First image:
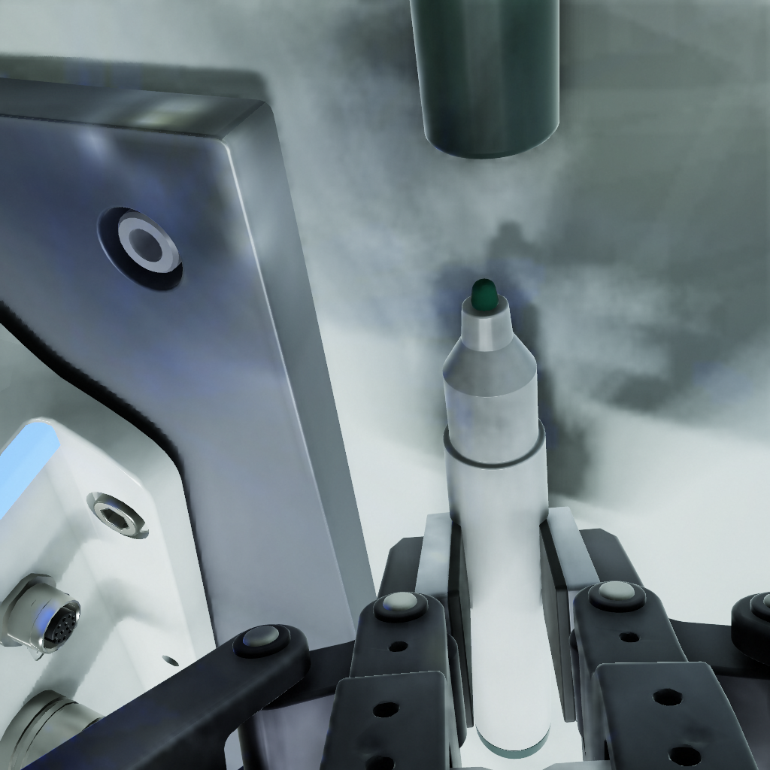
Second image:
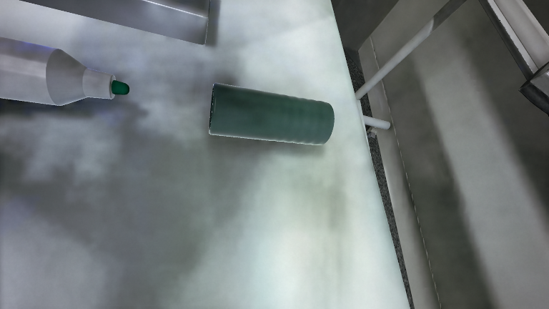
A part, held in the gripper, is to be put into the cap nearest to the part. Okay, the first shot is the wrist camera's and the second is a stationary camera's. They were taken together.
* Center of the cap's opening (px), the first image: (491, 127)
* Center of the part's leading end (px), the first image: (483, 280)
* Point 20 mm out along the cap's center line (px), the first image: (498, 257)
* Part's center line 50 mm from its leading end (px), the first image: (498, 514)
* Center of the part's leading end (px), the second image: (129, 89)
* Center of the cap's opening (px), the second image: (211, 108)
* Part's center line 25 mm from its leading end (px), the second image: (16, 70)
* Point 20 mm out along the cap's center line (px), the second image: (143, 99)
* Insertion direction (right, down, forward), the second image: [0.95, 0.08, 0.32]
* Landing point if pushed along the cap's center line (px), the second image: (211, 102)
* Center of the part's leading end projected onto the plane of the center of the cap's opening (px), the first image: (472, 129)

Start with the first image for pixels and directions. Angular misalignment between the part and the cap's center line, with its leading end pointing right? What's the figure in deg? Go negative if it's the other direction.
0.2

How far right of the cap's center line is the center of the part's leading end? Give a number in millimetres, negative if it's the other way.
-2.4

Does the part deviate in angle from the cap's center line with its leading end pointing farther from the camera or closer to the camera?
Farther
